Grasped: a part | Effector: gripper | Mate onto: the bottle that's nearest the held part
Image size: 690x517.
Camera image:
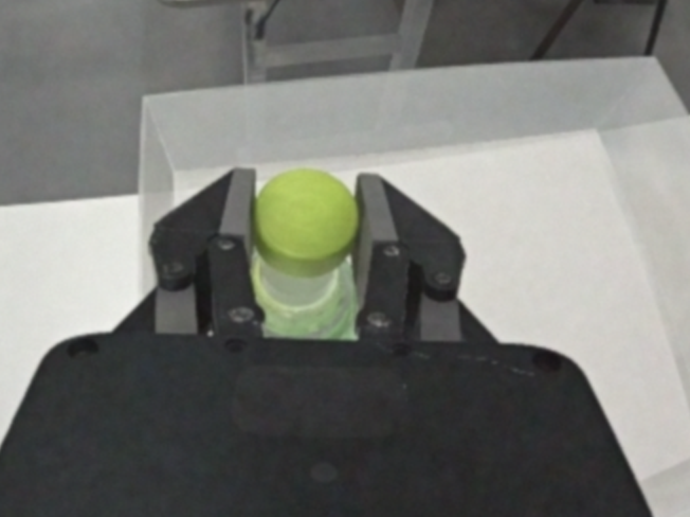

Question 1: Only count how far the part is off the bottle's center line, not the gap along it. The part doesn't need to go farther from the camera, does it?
Yes, it does.

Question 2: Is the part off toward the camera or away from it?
toward

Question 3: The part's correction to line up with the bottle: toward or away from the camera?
Away
